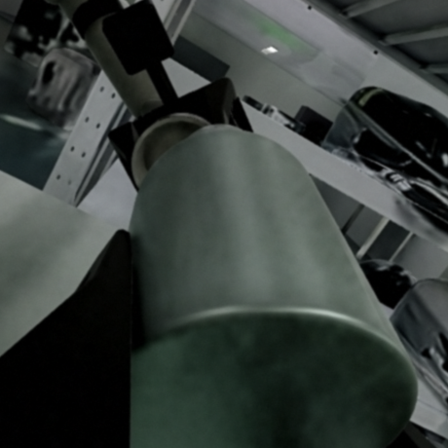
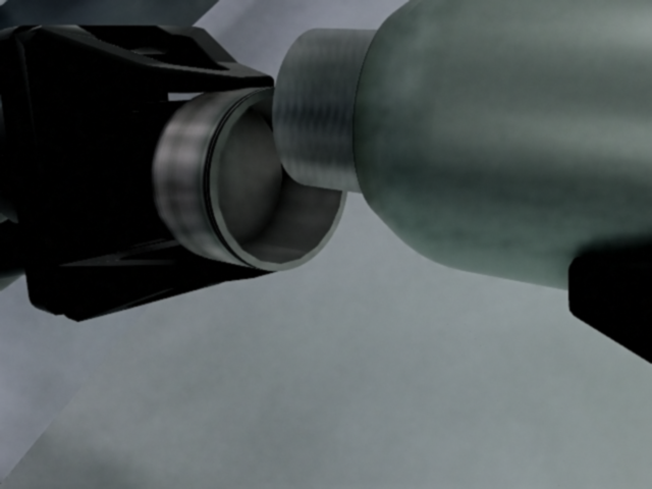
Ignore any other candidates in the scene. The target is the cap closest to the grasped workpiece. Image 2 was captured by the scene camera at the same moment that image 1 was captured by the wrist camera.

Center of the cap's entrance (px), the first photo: (180, 165)
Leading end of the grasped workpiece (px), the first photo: (219, 163)
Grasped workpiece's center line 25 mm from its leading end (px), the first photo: (222, 189)
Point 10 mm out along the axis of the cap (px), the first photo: (179, 169)
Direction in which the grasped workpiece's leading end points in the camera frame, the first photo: [-0.03, -0.50, 0.86]
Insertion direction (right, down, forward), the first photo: [-0.02, -0.25, 0.97]
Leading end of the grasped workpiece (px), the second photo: (316, 108)
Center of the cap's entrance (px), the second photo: (284, 180)
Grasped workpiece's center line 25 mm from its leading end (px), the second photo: (399, 115)
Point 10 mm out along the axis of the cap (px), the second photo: (309, 182)
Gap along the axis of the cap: 8.8 mm
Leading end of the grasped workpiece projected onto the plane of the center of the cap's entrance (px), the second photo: (295, 108)
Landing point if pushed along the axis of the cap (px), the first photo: (218, 160)
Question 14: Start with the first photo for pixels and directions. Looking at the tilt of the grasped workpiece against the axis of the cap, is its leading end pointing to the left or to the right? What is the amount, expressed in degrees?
0.7° left
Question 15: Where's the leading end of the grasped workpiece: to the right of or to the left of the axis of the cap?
Right
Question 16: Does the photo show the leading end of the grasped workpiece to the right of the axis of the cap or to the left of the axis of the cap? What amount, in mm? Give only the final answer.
19.9 mm right
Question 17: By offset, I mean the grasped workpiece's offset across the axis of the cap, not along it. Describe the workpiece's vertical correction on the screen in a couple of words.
Move it down
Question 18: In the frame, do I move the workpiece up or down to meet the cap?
down
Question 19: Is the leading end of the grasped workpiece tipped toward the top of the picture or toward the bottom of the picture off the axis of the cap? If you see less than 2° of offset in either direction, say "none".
Up
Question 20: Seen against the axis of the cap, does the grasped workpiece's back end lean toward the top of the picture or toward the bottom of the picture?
Down
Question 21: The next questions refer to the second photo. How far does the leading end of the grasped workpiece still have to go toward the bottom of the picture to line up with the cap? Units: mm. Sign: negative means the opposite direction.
19.9
